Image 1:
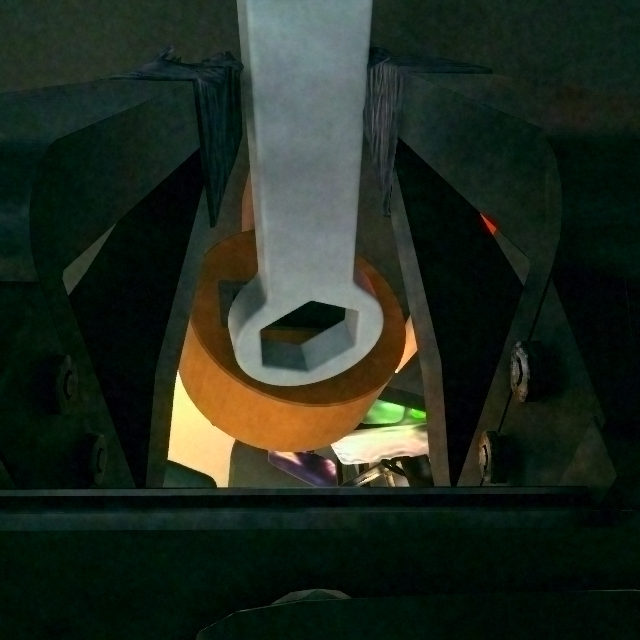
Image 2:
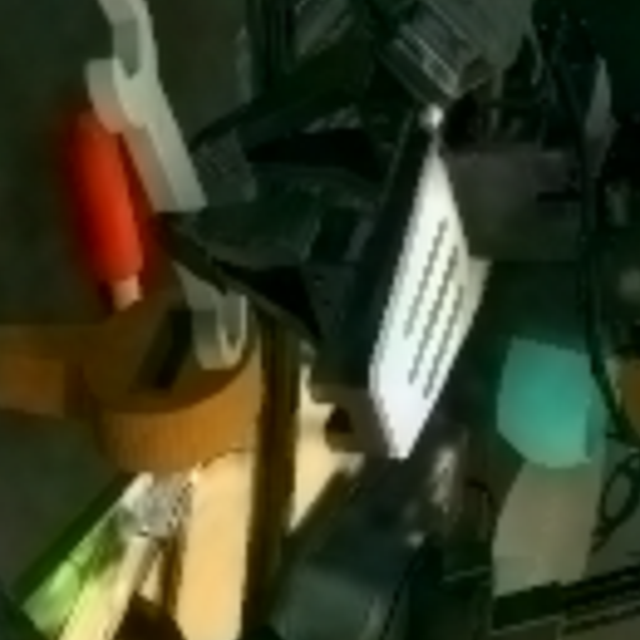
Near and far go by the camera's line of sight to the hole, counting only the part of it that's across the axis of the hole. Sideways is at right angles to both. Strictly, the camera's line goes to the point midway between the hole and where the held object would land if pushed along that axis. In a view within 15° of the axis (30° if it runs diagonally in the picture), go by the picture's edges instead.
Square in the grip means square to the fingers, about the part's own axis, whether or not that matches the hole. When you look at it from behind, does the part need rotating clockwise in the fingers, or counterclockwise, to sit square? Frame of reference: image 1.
clockwise
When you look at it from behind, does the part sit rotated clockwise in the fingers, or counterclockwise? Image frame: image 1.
counterclockwise
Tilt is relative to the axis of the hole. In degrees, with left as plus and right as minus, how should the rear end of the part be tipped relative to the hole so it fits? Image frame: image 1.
-15.4°
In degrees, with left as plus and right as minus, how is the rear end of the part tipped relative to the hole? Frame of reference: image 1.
+15.4°
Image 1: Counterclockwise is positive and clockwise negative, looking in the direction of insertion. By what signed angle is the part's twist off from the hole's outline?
+6.2°
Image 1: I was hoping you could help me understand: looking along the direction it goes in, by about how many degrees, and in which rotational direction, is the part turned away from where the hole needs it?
6.2° counterclockwise
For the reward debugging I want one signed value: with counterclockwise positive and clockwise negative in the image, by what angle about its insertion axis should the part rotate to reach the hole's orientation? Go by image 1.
-6.2°
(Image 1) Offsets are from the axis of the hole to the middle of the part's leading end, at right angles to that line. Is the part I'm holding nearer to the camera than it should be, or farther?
It's nearer than it should be.
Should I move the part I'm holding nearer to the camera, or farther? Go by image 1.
I should move it farther.
